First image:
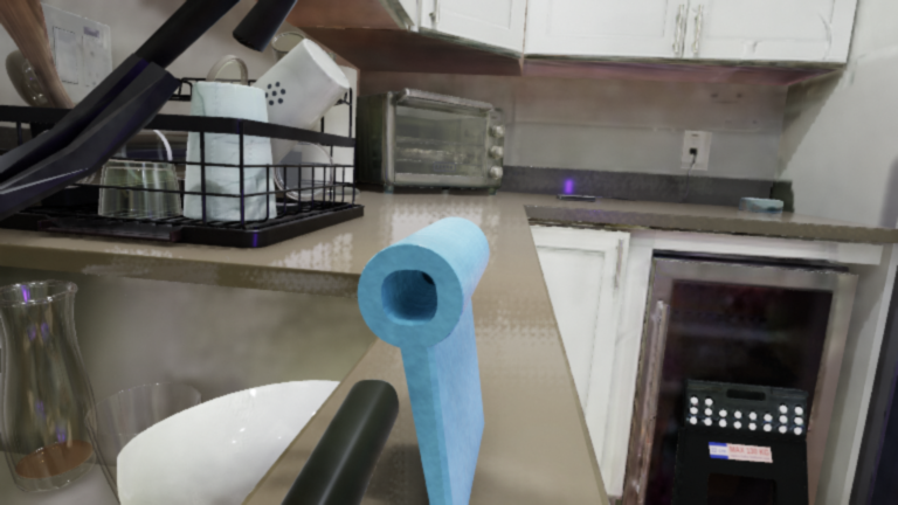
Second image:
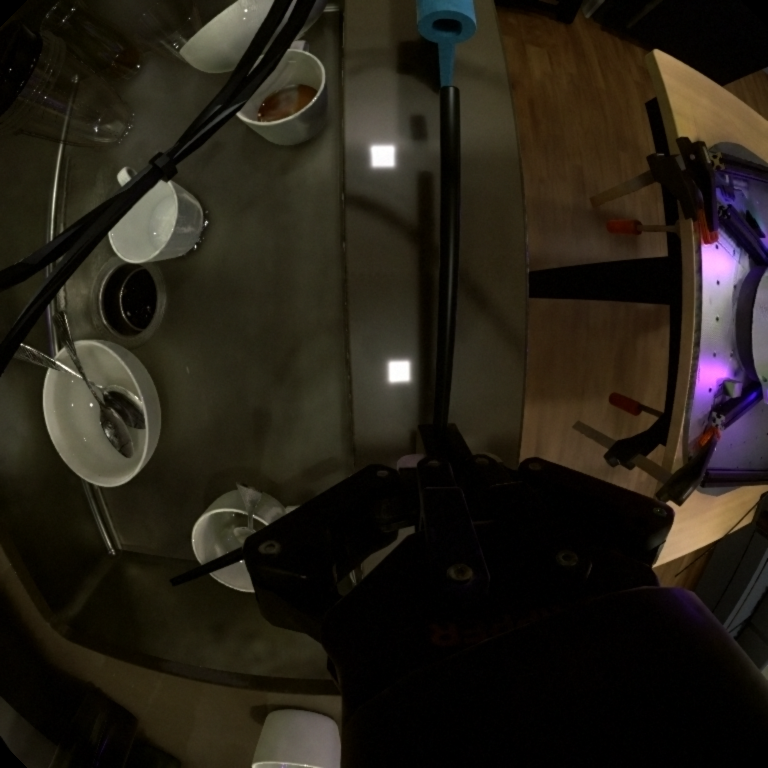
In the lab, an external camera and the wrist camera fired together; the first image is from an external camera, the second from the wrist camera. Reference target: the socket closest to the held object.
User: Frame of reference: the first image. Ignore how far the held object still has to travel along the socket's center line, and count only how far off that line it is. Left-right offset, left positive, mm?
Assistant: -1.1 mm
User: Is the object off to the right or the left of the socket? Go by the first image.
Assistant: It's off to the right.
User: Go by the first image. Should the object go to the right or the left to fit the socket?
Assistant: It should go to the left.
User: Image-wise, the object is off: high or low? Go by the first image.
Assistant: Low
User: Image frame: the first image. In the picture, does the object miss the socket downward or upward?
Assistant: It misses downward in the picture.
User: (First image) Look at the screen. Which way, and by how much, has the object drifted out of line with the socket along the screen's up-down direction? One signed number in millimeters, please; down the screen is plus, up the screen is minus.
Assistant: +9.7 mm
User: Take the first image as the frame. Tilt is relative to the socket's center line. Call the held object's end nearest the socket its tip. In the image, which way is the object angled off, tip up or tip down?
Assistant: Tip up
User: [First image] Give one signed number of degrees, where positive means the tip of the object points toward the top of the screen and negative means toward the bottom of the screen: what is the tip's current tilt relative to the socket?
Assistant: 8
